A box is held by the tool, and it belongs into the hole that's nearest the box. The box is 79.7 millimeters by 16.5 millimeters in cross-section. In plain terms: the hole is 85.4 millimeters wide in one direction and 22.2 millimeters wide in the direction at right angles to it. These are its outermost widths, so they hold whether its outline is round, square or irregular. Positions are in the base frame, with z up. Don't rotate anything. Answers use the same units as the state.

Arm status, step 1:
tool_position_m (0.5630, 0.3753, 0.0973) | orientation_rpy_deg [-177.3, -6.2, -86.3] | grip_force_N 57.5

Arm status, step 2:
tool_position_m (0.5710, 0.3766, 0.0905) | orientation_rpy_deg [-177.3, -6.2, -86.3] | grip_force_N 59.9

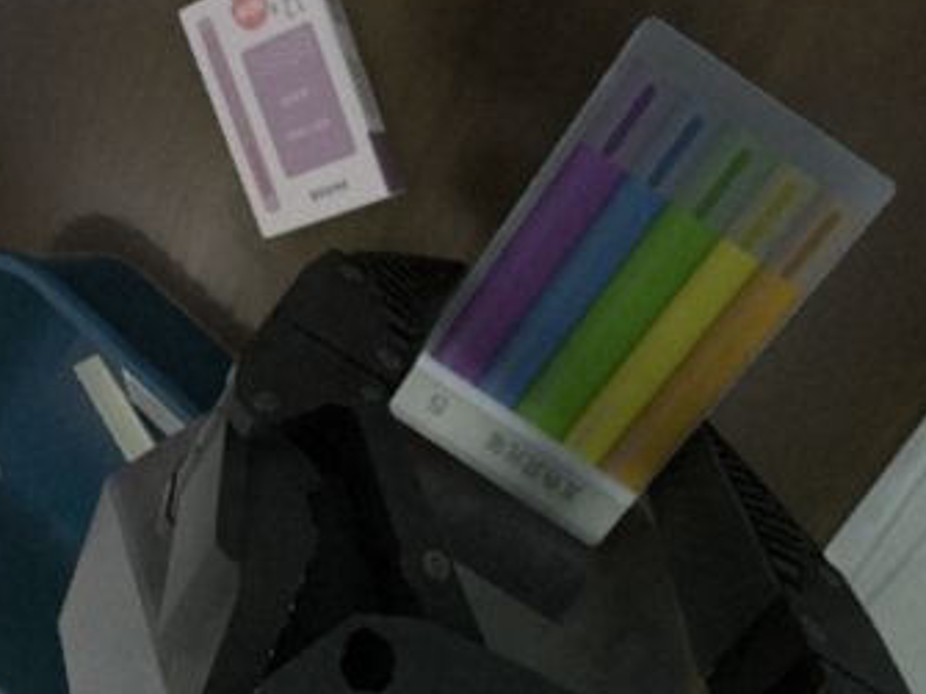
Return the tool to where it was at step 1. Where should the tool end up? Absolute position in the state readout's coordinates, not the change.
(0.5630, 0.3753, 0.0973)
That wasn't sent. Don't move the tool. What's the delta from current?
(0.0000, 0.0000, 0.0000)
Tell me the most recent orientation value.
[-177.3, -6.2, -86.3]
